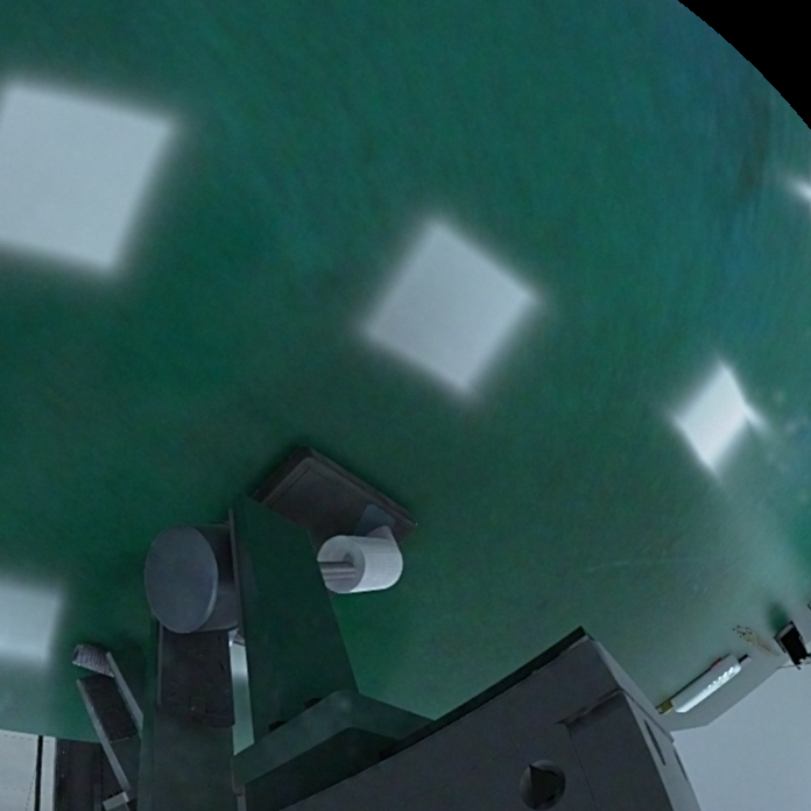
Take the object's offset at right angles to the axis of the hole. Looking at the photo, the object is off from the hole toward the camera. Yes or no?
Yes

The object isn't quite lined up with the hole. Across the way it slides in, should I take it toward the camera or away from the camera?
away

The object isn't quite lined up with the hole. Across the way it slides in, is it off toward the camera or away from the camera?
toward

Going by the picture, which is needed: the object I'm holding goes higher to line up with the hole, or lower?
higher
